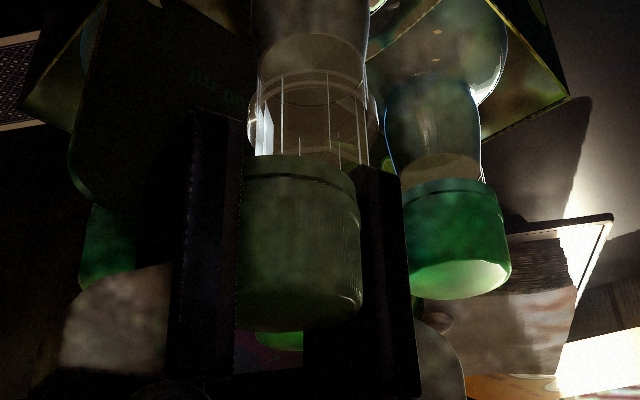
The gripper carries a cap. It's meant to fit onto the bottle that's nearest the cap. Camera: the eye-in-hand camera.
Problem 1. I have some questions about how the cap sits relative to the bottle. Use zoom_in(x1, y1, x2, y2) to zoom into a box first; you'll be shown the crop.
zoom_in(120, 50, 440, 370)
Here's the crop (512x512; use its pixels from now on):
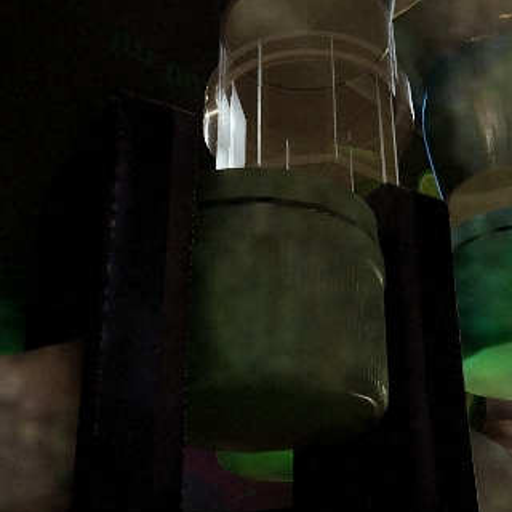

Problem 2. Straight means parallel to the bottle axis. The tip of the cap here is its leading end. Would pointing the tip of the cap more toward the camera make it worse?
Yes

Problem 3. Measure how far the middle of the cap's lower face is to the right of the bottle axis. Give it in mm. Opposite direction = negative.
-5.9

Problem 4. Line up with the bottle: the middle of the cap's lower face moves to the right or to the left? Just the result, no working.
right

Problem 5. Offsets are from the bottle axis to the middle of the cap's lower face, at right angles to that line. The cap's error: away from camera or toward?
Toward the camera.

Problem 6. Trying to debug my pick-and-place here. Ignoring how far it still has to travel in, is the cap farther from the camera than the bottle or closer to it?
Closer

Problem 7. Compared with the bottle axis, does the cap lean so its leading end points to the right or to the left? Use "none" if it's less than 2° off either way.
none

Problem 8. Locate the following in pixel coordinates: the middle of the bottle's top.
(310, 208)

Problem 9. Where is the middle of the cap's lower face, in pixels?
(254, 229)

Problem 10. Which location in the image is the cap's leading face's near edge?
(250, 165)

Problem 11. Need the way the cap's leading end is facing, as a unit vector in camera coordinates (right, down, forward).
[-0.03, -0.89, 0.46]

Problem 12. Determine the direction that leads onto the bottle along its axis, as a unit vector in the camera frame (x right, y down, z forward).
[-0.03, -0.85, 0.52]

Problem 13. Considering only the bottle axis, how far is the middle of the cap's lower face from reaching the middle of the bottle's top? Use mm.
4.9 mm

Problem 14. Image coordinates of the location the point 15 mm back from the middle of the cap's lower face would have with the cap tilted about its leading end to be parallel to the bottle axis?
(253, 364)

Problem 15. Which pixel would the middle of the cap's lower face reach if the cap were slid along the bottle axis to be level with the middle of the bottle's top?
(255, 190)

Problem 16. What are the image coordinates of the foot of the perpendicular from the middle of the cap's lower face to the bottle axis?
(311, 247)

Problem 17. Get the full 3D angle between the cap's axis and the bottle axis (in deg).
4°
